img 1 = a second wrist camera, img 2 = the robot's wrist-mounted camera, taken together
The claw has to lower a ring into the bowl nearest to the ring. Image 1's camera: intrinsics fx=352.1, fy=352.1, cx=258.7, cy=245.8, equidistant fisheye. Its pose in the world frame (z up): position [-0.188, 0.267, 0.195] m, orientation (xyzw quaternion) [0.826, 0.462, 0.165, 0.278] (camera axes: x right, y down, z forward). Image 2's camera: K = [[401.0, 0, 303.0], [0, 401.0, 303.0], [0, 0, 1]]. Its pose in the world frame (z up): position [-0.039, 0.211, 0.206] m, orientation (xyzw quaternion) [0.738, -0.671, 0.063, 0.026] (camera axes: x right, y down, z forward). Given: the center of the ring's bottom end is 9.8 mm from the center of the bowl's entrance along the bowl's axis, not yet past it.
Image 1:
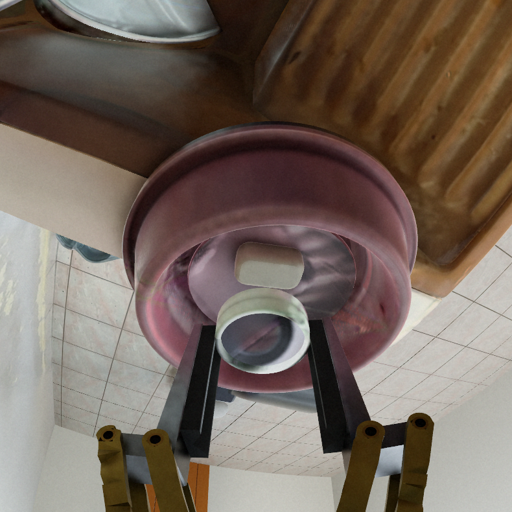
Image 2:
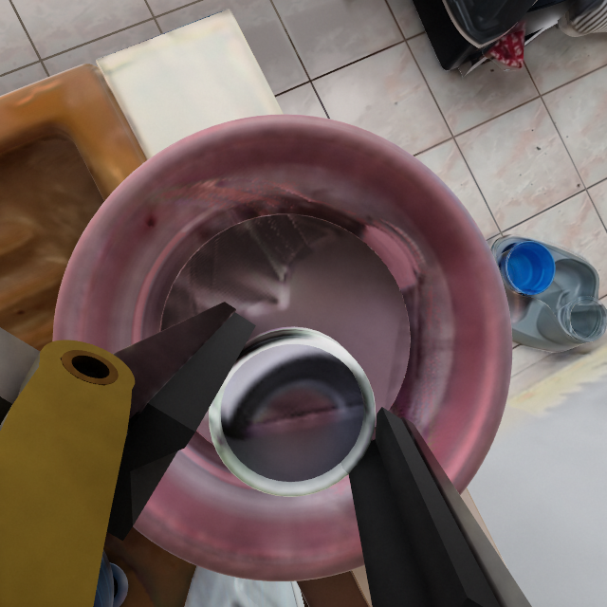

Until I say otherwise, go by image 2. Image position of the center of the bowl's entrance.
[302, 337]
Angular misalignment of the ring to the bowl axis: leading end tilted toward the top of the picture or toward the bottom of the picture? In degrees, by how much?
up, 6.4°
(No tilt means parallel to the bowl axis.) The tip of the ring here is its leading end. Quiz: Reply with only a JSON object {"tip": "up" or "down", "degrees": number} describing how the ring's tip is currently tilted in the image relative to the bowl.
{"tip": "up", "degrees": 6.4}
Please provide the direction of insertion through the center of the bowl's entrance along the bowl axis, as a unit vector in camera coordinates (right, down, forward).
[-0.13, 0.05, 0.99]
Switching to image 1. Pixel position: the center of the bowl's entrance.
[275, 329]
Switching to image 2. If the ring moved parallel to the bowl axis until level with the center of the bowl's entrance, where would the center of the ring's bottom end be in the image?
[288, 394]
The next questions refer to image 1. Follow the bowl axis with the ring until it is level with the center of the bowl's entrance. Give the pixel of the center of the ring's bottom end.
[262, 308]
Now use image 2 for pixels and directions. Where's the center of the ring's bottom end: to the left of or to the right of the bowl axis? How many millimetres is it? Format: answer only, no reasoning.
left, 4.8 mm
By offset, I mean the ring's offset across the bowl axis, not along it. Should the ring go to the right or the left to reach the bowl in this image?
The right
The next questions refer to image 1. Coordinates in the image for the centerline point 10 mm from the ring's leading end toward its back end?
[262, 335]
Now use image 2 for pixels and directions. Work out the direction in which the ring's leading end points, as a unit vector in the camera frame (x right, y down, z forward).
[-0.07, -0.07, 1.00]
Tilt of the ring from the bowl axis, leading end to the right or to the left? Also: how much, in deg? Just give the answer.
right, 3.5°
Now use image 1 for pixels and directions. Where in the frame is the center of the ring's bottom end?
[262, 322]
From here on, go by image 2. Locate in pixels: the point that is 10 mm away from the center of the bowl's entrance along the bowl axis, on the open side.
[306, 338]
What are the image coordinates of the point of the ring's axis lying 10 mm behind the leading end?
[292, 409]
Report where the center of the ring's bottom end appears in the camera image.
[291, 399]
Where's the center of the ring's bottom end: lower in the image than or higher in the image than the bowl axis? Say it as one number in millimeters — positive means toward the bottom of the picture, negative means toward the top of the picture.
+19.8
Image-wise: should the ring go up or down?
Up
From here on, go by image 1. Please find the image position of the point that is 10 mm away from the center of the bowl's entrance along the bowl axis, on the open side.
[276, 343]
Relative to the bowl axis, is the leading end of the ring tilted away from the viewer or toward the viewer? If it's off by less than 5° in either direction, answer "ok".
away
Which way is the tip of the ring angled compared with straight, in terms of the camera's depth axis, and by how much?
Away from the camera, 7.3°
